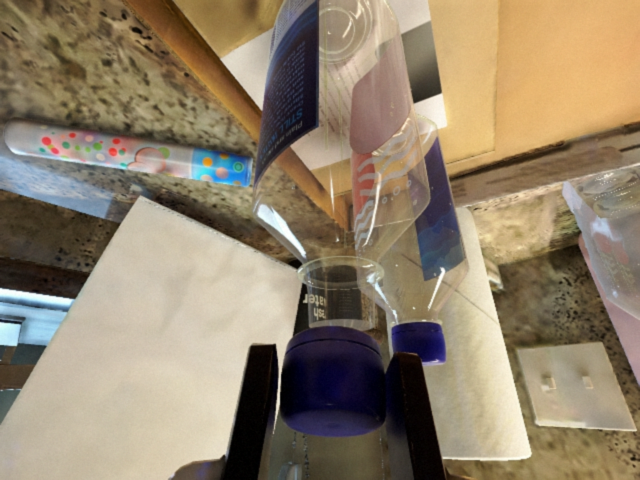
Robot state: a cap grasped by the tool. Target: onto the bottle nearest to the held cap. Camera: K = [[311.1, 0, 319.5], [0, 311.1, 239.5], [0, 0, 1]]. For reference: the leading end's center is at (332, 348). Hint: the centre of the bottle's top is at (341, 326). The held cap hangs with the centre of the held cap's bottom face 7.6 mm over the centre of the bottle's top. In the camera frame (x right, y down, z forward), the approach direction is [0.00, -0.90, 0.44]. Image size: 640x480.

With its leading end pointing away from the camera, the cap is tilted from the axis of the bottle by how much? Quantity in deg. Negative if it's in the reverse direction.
19
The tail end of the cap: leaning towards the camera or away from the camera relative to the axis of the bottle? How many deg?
Towards, 19 degrees
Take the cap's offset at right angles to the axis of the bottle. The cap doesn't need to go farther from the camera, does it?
Yes, it does.
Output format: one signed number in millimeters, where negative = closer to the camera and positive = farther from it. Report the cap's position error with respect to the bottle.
-3.5
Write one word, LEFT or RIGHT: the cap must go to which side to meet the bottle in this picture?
RIGHT
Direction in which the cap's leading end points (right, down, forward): [0.03, -0.70, 0.71]
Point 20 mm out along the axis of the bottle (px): (343, 391)
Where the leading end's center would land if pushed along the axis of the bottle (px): (332, 324)
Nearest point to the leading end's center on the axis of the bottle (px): (342, 349)
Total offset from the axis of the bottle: 4.6 mm
